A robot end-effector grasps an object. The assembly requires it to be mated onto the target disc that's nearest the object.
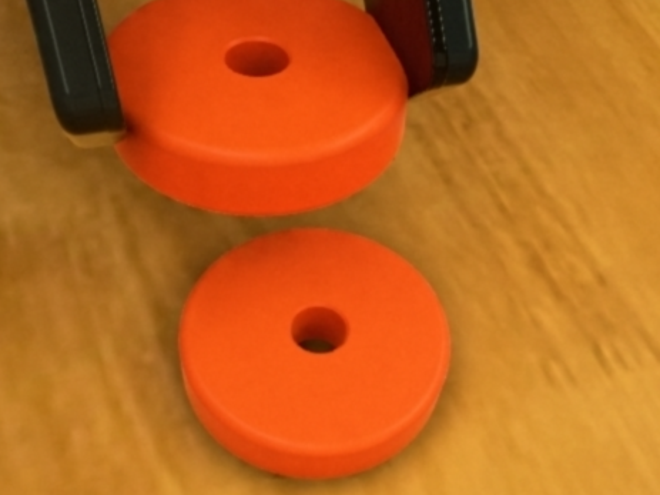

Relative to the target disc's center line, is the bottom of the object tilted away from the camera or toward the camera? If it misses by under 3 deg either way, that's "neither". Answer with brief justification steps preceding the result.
Bottom at [260, 121]
10 mm back along its center line: [256, 53]
If it were straight, that would be at [260, 58]
The difference has a component of 4.9 px away from the camera
At about 5.41 px/mm, that's 4.9 / 5.41 = 0.9 mm
Its tail end leans asin(0.9 / 10) = 5° that way, so its bottom points toward the camera
Answer: toward
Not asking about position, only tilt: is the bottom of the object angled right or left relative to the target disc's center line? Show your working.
Bottom at [260, 121]
10 mm back along its center line: [256, 53]
If it were straight, that would be at [260, 58]
The difference has a component of 4.5 px left
At about 8.44 px/mm, that's 4.5 / 8.44 = 0.5 mm
Its tail end leans asin(0.5 / 10) = 3° that way, so its bottom points right
Answer: right
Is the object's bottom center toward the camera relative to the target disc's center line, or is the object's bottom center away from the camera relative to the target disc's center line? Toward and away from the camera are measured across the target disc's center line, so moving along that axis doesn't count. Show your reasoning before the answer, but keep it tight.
Bottom at [260, 121], target disc at [319, 327]
Gap along the axis ≈ 18.1 mm
Pushed straight on, it lands at [260, 213]
Its miss has a component of 110.4 px away from the camera
Scale that way ≈ 5.52 px/mm
Offset = 110.4 / 5.52 = 20.0 mm
Answer: away
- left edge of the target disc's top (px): [178, 320]
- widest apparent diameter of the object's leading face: 293 px
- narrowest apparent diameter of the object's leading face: 181 px
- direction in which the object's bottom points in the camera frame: [-0.10, 0.61, 0.78]
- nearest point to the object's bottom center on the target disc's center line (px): [328, 244]
